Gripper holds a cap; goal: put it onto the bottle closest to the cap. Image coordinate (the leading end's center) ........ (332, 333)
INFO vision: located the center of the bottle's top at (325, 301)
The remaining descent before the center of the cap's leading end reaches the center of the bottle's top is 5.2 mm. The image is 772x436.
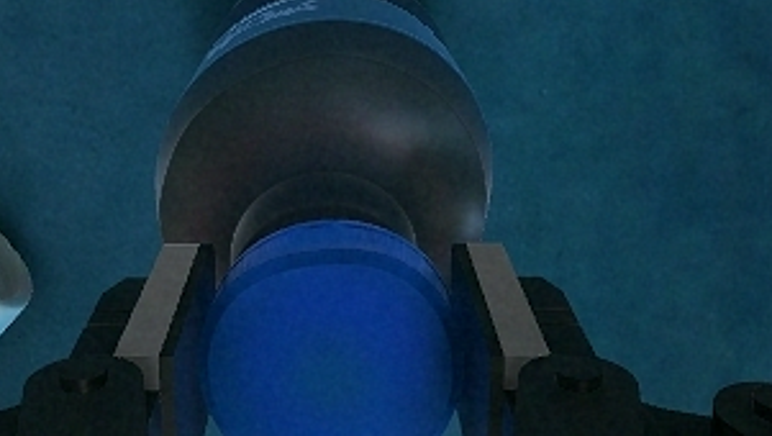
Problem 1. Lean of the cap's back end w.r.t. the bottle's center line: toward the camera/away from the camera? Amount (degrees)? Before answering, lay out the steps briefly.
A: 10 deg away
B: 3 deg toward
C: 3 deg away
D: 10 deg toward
If it were straight, the cap would be seen about 28° from end-on
It's seen about 18° from end-on
Its back end leans 28 - 18 = 10° toward the camera, so its leading end points away from the camera
Answer: D
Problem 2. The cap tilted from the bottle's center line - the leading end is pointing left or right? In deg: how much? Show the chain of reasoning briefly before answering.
Leading end at (332, 333)
10 mm back along its center line: (333, 358)
If it were straight, that would be at (334, 370)
The difference has a component of 0.6 px left
At about 7.68 px/mm, that's 0.6 / 7.68 = 0.1 mm
Its back end leans asin(0.1 / 10) = 1° that way, so its leading end points right
Answer: right, 1 deg
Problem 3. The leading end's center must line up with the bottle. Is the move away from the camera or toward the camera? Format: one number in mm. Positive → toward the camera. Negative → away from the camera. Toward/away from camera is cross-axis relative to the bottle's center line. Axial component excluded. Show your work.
Leading end at (332, 333), bottle at (325, 301)
Gap along the axis ≈ 5.2 mm
Pushed straight on, it lands at (331, 315)
Its miss has a component of 14.5 px away from the camera
Scale that way ≈ 6.35 px/mm
Offset = 14.5 / 6.35 = 2.3 mm
Answer: 2.3
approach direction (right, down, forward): [-0.02, -0.25, 0.97]
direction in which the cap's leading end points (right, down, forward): [-0.01, -0.08, 1.00]
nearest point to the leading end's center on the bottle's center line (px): (326, 318)
